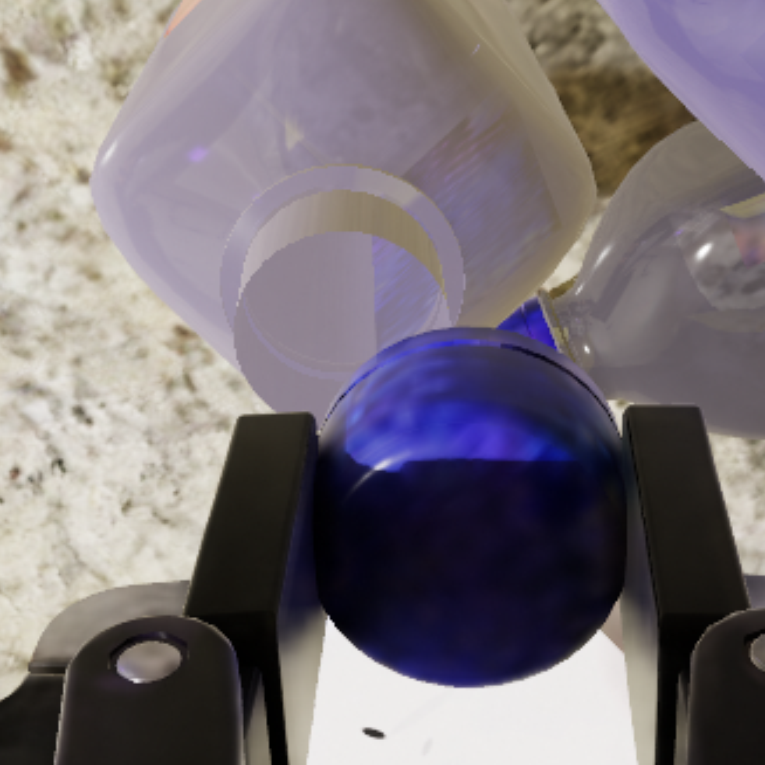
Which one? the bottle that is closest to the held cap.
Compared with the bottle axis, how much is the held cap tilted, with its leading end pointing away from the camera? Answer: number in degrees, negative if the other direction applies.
-1
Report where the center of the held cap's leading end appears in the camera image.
(468, 465)
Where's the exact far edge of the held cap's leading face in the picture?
(477, 593)
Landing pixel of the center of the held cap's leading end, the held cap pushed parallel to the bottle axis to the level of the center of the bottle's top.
(446, 337)
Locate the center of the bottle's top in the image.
(342, 335)
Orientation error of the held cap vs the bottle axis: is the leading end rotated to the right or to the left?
Right
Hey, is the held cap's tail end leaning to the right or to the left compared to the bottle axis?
Left
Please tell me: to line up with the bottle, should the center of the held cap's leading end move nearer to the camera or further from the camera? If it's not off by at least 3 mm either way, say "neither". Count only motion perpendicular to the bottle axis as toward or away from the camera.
neither
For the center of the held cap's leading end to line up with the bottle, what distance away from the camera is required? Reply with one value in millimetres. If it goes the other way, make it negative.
-1.6
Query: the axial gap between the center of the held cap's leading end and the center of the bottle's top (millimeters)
33.1
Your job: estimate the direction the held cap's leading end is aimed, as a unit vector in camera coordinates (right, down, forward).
[0.09, -0.50, 0.86]
